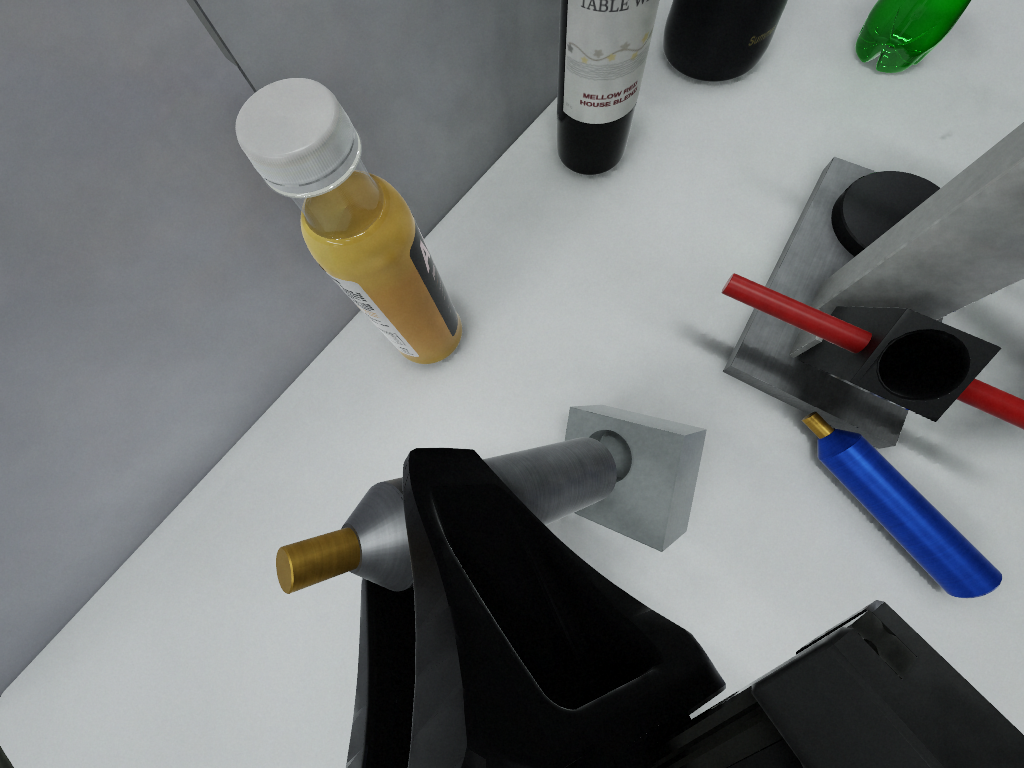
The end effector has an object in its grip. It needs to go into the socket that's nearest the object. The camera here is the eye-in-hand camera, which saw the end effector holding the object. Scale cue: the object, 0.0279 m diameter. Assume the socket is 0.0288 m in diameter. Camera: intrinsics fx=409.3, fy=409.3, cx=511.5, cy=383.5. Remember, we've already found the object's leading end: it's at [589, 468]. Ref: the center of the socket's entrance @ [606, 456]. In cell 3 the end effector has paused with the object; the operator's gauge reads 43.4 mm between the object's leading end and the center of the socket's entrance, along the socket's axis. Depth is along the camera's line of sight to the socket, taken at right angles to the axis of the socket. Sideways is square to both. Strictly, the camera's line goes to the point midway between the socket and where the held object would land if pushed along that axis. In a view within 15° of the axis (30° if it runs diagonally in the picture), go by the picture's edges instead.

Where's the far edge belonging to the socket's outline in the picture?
[584, 462]
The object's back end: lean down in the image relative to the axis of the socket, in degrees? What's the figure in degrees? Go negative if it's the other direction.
1
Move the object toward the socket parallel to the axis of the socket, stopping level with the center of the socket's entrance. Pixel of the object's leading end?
[630, 455]
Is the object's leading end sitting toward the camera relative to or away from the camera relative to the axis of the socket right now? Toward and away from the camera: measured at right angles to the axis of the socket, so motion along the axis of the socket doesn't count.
Toward
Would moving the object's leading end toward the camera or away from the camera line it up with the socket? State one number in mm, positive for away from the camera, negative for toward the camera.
14
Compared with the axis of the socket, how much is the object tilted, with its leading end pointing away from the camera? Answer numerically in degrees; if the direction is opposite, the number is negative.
-3
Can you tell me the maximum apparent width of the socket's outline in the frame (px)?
55 px
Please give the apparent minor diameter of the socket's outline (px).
47 px
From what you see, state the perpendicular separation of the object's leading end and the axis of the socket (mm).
14 mm
